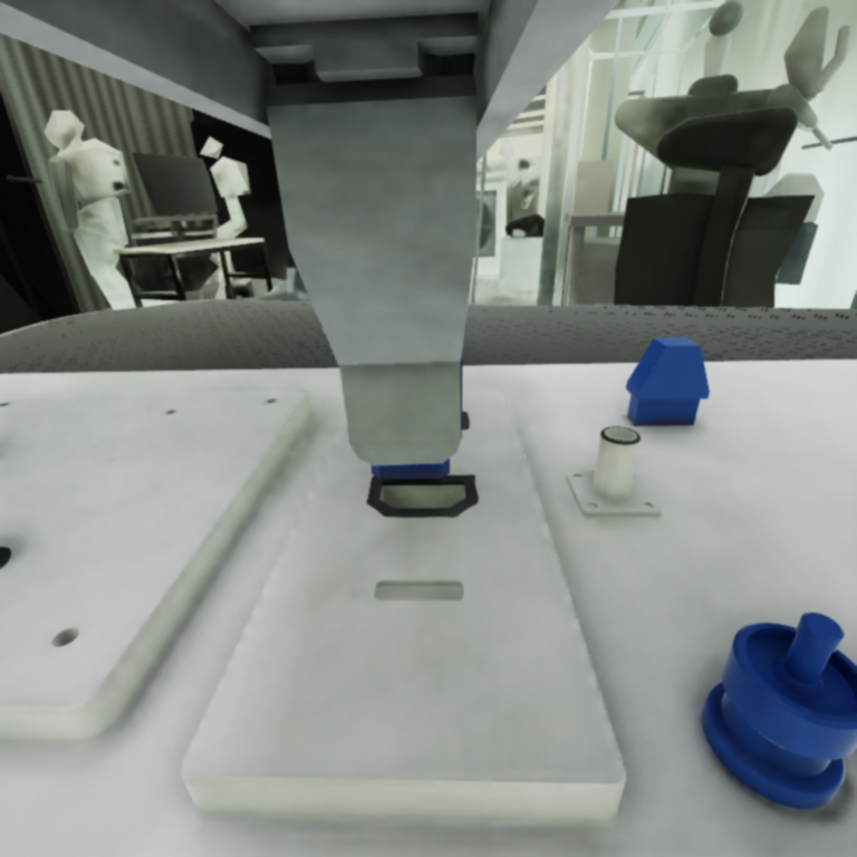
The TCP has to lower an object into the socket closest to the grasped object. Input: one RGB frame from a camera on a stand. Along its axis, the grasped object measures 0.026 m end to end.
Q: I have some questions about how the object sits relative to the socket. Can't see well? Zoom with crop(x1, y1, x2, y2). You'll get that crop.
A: crop(320, 360, 500, 540)
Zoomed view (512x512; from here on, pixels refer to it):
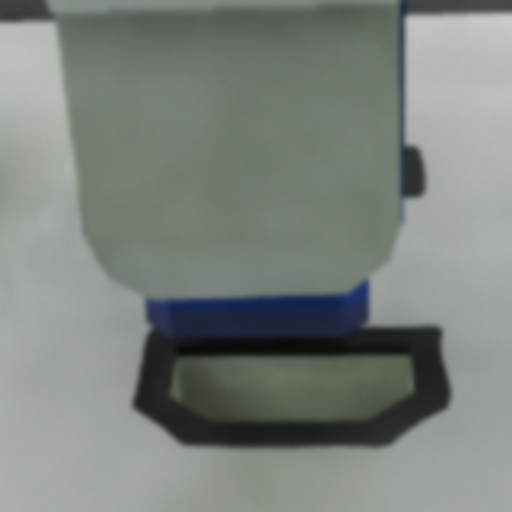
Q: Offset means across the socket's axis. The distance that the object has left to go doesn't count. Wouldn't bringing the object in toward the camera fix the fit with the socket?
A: Yes
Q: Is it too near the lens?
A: No
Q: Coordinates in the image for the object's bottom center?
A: (259, 309)
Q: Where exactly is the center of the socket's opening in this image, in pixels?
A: (290, 381)
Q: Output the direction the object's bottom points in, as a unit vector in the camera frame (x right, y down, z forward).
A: [0.02, 0.90, 0.44]
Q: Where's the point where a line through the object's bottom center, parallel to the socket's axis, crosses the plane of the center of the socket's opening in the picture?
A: (261, 358)
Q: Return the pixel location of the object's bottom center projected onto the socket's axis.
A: (288, 331)
